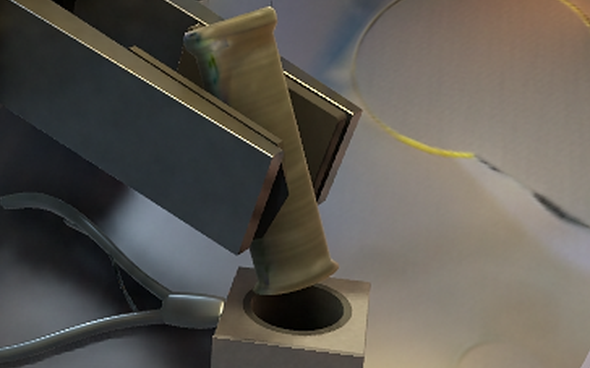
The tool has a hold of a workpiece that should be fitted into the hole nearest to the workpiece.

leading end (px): [296, 277]
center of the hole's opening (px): [297, 306]
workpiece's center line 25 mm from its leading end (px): [264, 164]
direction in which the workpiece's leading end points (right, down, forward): [0.29, 0.92, 0.25]
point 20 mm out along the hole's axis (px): [305, 222]
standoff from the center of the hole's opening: 8.3 mm
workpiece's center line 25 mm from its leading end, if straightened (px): [307, 166]
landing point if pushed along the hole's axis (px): [292, 311]

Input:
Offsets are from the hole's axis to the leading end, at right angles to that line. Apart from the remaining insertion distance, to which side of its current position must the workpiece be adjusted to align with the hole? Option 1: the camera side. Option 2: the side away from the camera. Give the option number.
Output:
2

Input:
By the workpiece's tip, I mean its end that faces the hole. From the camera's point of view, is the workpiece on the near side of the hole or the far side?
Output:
The near side.

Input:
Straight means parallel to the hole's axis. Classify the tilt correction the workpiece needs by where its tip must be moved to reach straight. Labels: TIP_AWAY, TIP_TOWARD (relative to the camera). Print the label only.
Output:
TIP_AWAY

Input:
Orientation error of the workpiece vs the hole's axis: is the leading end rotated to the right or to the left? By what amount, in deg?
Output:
21° right

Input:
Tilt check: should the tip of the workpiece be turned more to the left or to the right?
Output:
left

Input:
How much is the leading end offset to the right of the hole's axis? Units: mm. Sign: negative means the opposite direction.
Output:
-0.9

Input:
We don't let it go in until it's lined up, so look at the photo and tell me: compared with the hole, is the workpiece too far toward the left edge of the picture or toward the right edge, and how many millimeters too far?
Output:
Toward the left edge, 0.9 mm
